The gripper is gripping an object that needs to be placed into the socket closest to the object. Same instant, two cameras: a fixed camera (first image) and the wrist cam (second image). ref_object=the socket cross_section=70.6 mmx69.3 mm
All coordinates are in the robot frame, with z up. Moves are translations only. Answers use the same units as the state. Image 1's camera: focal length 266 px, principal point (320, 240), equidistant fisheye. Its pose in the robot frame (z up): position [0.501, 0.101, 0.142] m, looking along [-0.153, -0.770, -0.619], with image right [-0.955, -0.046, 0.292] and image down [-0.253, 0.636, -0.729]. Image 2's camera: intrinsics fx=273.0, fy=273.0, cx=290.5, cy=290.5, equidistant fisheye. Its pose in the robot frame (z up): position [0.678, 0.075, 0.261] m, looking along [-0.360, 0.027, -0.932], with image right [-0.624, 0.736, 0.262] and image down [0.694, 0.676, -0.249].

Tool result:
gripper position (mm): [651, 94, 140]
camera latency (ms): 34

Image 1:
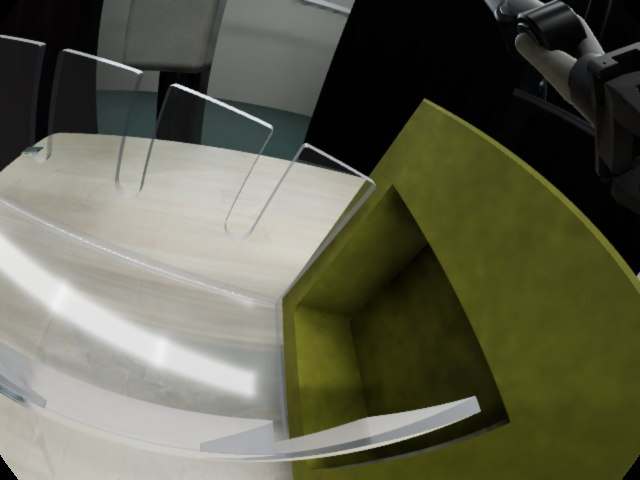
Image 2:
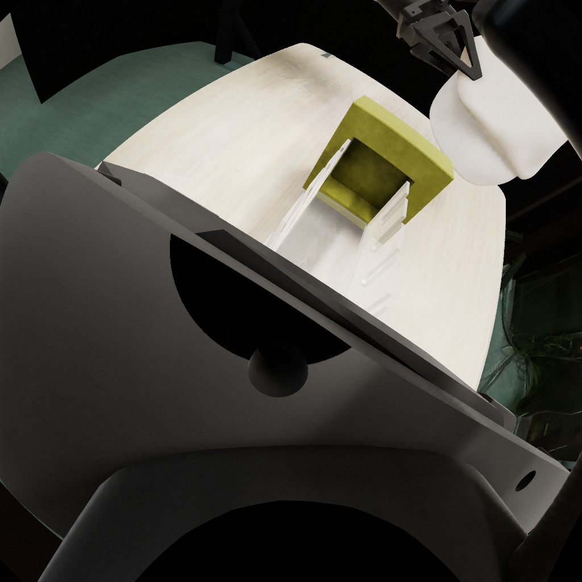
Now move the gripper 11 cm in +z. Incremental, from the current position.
[0, 0, 110]
